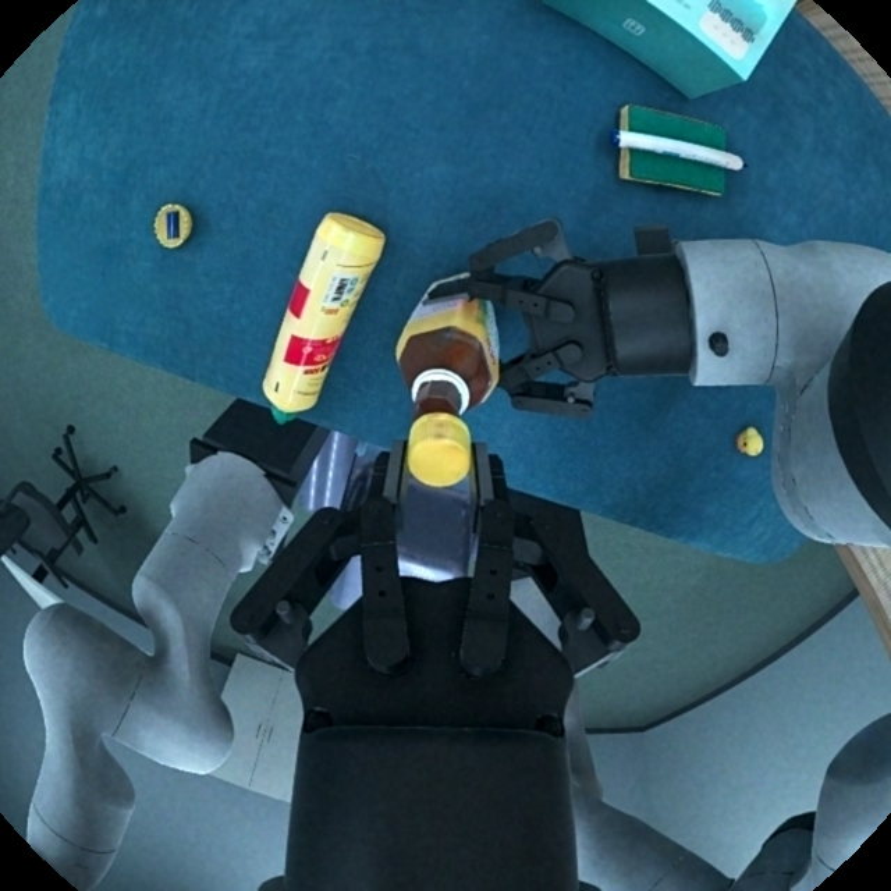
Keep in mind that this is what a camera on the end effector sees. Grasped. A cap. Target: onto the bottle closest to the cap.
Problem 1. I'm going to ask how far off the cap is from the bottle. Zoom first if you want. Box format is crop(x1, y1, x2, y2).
crop(370, 350, 510, 490)
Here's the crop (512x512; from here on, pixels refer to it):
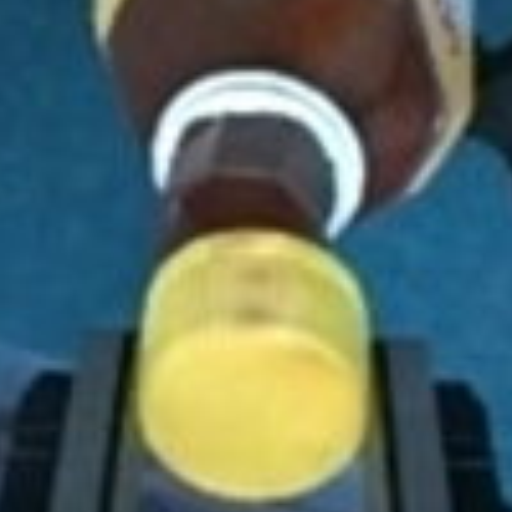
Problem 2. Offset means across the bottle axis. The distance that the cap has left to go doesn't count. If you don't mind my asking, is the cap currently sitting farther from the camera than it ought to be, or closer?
farther
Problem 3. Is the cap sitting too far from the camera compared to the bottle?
Yes
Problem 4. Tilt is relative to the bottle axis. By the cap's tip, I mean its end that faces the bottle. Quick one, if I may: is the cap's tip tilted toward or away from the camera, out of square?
Toward
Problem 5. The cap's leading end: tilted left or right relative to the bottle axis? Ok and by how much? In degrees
left, 4.9°
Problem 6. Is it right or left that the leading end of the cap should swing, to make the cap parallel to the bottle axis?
right
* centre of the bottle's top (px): (241, 241)
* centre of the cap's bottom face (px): (252, 320)
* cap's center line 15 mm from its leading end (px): (249, 397)
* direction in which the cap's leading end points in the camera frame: [0.02, -0.65, 0.76]
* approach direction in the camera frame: [0.09, -0.59, 0.80]
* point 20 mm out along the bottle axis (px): (223, 328)
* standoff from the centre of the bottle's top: 6.9 mm
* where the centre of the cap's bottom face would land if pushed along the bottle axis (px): (257, 292)
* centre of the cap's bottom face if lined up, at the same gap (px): (235, 269)
